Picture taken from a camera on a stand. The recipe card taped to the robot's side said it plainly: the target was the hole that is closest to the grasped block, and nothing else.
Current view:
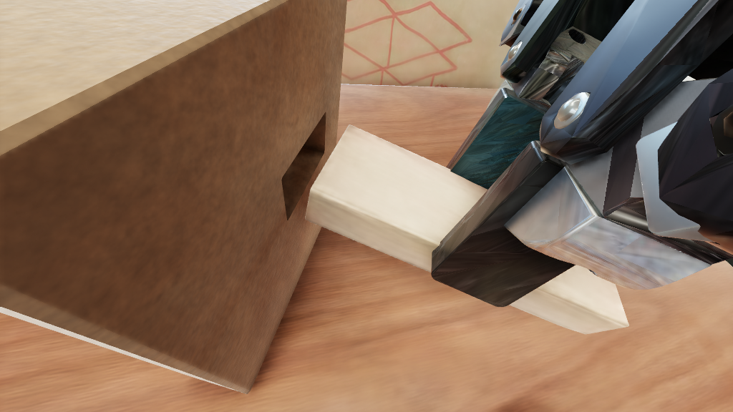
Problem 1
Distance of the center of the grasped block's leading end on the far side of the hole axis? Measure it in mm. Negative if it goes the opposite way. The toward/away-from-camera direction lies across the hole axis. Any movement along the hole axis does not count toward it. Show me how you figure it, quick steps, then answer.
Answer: Leading end at (327, 169), hole at (307, 163)
Gap along the axis ≈ 6.2 mm
Pushed straight in, it lands at (307, 163)
Its miss has a component of 0.4 px nearer to the camera
Scale that way ≈ 0.99 px/mm
Offset = 0.4 / 0.99 = 0.4 mm
So: -0.4

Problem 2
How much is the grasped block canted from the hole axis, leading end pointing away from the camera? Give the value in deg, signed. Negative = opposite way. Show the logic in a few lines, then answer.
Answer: Leading end at (327, 169)
50 mm back along its center line: (477, 233)
If it were straight, that would be at (491, 215)
The difference has a component of 5.5 px further from the camera
At about 1.4 px/mm, that's 5.5 / 1.4 = 3.9 mm
Its back end leans asin(3.9 / 50) = 4° that way, so its leading end points nearer to the camera
So: -4

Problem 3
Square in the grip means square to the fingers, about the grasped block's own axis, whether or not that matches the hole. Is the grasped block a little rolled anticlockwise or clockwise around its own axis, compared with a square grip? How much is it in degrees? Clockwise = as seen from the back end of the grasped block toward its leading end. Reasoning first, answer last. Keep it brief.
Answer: Across its leading end, its midline runs from (306, 205) to (343, 140)
Square in the fingers, that would run from (308, 199) to (341, 146)
So it's rolled about 10° anticlockwise
So: Anticlockwise, 10°

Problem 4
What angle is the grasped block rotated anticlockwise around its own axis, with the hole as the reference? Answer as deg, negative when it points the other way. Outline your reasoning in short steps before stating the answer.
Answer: Across its leading end, its midline runs from (306, 205) to (343, 140)
Matched to the hole, that would run from (306, 204) to (343, 141)
So it's rolled about 2° anticlockwise
So: +2

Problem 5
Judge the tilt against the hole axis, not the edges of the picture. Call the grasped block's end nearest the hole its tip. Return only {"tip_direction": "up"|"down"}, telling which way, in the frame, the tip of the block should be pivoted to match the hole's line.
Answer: {"tip_direction": "down"}

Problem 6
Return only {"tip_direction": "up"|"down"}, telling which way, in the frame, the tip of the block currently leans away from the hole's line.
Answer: {"tip_direction": "up"}
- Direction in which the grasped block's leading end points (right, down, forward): [-0.92, -0.39, -0.06]
